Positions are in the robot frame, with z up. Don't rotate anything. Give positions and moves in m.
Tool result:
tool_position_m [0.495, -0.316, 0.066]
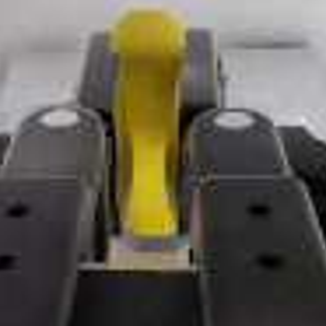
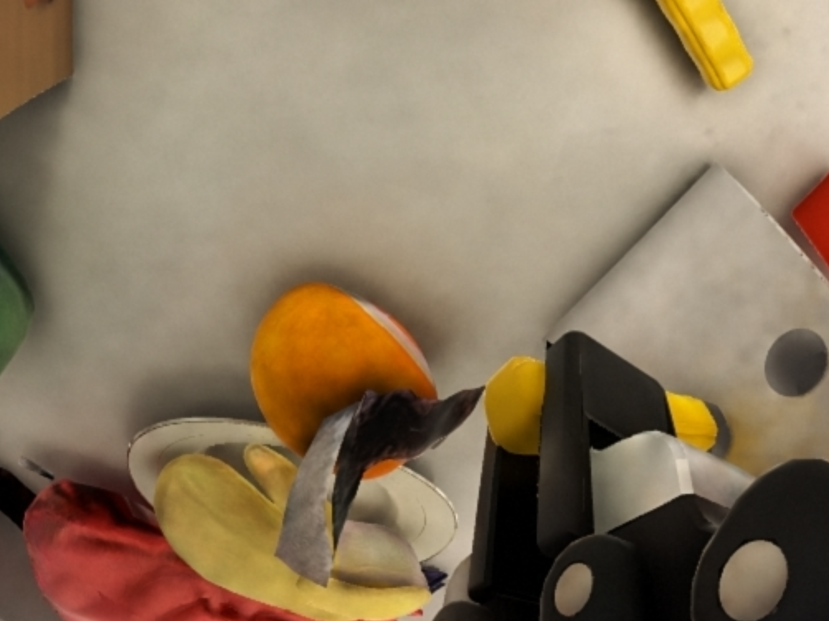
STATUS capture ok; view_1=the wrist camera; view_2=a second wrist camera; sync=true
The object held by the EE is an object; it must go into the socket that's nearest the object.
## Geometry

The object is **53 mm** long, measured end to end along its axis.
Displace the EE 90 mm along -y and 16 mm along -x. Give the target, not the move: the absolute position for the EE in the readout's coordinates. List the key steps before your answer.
Now at [0.495, -0.316, 0.066]
Move by [-0.016, -0.090, 0.000]
x: 0.495 - 0.016 = 0.479
y: -0.316 - 0.090 = -0.406
z: 0.066 + 0.000 = 0.066
Answer: [0.479, -0.406, 0.066]
